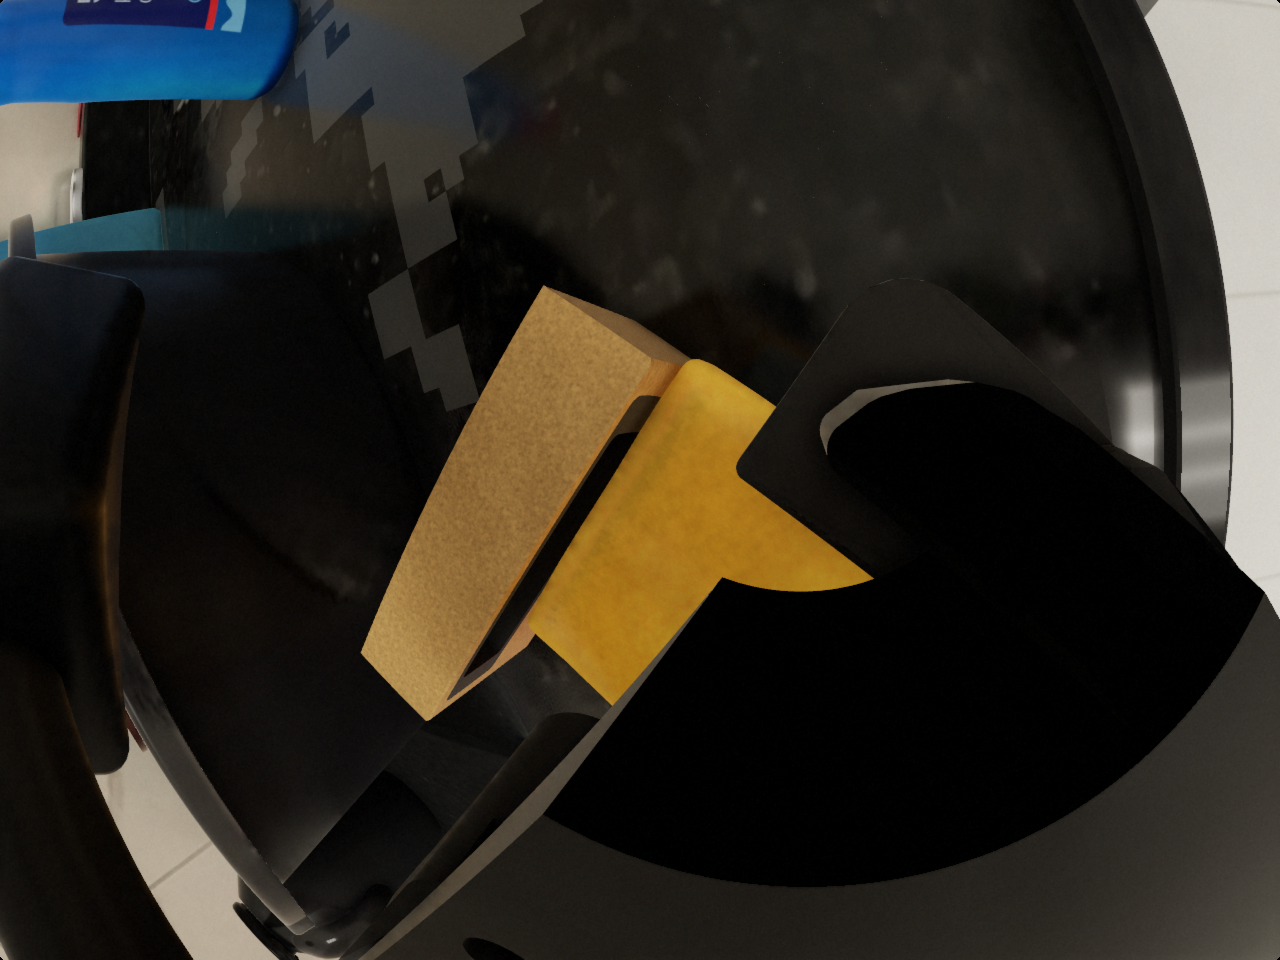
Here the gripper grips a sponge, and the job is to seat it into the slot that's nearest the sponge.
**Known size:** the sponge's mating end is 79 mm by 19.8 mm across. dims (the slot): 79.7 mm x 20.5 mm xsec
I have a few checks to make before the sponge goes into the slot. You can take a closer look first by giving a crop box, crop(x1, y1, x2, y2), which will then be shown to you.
crop(290, 30, 1080, 820)
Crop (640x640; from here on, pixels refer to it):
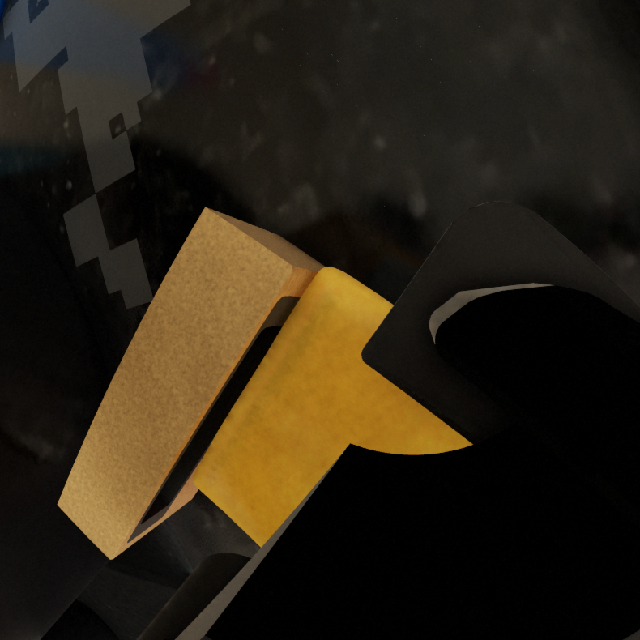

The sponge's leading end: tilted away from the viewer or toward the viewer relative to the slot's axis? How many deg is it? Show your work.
If it were straight, the sponge would be seen about 78° from end-on
It's seen about 69° from end-on
Its rear end leans 78 - 69 = 9° toward the viewer, so its leading end points away from the viewer
Final answer: away, 9°

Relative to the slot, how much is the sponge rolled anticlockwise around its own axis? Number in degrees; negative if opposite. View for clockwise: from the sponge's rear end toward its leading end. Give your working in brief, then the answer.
Across its leading end, its midline runs from (204,471) to (332,268)
Matched to the slot, that would run from (206,471) to (331,268)
So it's rolled about 1° clockwise
Final answer: -1

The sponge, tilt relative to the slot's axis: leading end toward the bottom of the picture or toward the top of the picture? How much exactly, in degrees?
up, 2°
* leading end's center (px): (262,379)
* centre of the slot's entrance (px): (207,432)
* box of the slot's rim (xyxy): [138, 323, 289, 526]
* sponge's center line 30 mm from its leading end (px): (339,442)
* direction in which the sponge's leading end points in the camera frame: [-0.73, -0.58, 0.35]
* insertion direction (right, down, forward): [-0.78, -0.60, 0.19]
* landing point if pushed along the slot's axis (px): (254,372)
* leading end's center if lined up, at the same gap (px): (215,439)
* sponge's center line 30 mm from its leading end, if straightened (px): (342,441)
